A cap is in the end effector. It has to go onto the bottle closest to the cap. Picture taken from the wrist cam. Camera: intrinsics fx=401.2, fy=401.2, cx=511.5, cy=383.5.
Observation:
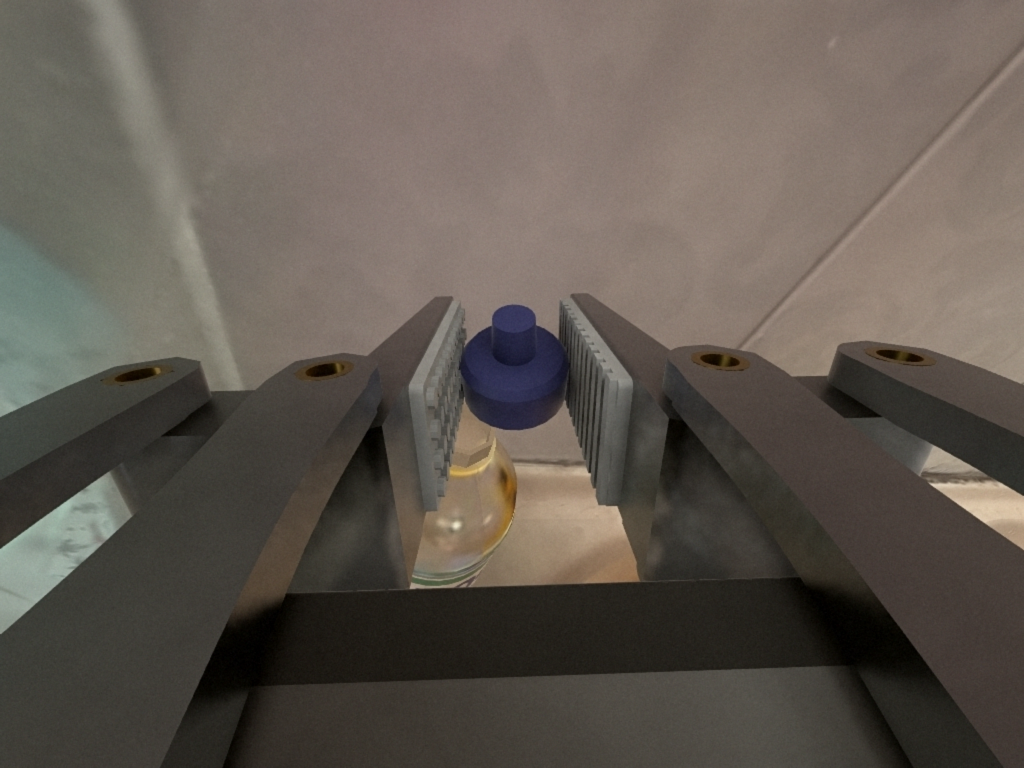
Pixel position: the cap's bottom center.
(514, 388)

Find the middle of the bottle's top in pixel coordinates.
(464, 425)

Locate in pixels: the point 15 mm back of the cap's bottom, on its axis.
(514, 343)

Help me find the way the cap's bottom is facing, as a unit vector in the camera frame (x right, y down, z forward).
[0.01, 0.66, 0.75]

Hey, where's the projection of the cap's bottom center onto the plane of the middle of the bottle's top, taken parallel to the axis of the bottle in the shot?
(494, 439)

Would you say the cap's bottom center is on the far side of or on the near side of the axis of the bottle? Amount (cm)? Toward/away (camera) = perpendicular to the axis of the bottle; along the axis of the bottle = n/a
0.14 cm to the near side

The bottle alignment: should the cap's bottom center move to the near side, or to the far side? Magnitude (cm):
0.14 cm to the far side

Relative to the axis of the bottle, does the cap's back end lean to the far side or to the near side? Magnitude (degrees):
4° to the near side

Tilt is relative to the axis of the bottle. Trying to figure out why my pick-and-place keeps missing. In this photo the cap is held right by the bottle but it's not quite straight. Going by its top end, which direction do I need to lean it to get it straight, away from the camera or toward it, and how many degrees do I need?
Away from the camera, 4°

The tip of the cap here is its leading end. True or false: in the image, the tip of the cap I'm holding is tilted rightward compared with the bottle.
True

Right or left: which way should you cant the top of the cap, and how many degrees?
Right, 15 degrees

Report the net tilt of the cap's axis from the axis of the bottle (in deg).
15
